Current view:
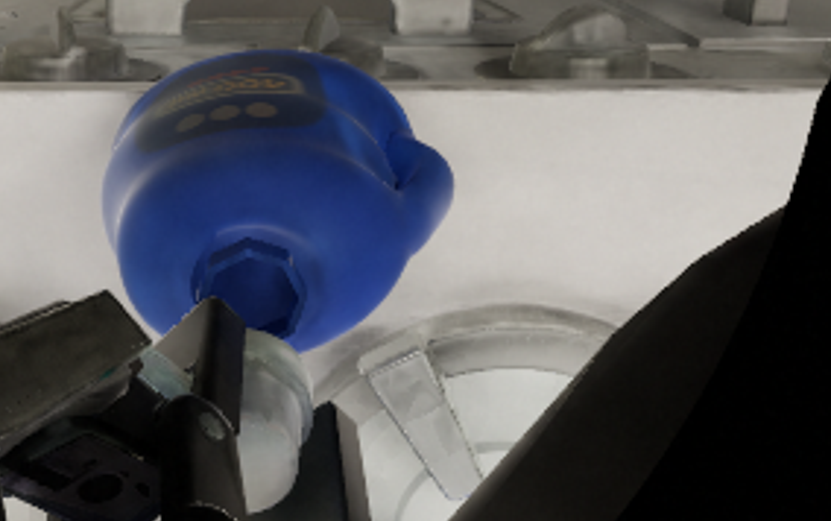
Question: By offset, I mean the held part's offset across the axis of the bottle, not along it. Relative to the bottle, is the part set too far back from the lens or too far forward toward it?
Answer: Too far back from the lens, 11.7 mm.
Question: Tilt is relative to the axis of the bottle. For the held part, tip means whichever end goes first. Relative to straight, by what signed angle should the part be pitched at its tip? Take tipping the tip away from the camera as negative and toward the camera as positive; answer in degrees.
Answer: -7°
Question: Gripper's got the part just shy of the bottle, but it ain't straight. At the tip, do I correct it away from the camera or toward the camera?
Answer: Away
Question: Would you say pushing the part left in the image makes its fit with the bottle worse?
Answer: Yes
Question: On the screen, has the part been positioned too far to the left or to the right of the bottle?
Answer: It has been positioned too far to the left.
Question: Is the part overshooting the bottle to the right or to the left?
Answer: left
